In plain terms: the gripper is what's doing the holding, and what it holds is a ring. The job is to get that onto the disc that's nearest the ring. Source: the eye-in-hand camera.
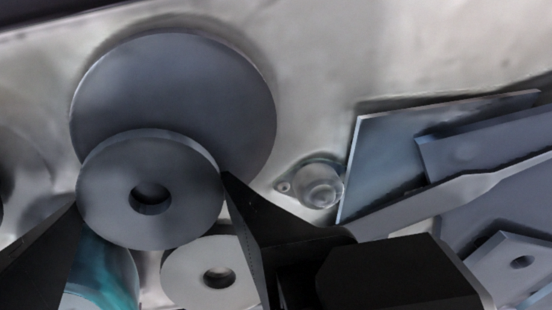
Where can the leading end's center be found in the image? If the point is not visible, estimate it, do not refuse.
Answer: (150, 189)
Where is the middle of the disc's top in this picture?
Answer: (173, 134)
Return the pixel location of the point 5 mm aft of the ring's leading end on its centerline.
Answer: (150, 195)
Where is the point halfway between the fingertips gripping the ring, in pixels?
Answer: (153, 190)
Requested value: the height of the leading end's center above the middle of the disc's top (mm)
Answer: 2 mm
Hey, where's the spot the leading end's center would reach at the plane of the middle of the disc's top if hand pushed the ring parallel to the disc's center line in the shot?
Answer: (151, 187)
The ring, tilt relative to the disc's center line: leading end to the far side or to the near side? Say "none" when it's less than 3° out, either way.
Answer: none
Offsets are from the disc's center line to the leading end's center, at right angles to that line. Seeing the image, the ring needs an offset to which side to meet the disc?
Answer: The right
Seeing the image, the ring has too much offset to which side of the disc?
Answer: The left
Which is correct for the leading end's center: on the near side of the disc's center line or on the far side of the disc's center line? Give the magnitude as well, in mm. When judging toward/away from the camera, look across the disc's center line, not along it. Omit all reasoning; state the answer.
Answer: Far side, 33 mm
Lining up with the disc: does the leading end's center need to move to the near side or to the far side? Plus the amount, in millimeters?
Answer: Near side, 33 mm
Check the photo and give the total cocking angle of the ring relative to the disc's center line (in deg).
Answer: 1°
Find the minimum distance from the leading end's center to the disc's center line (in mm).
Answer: 34 mm
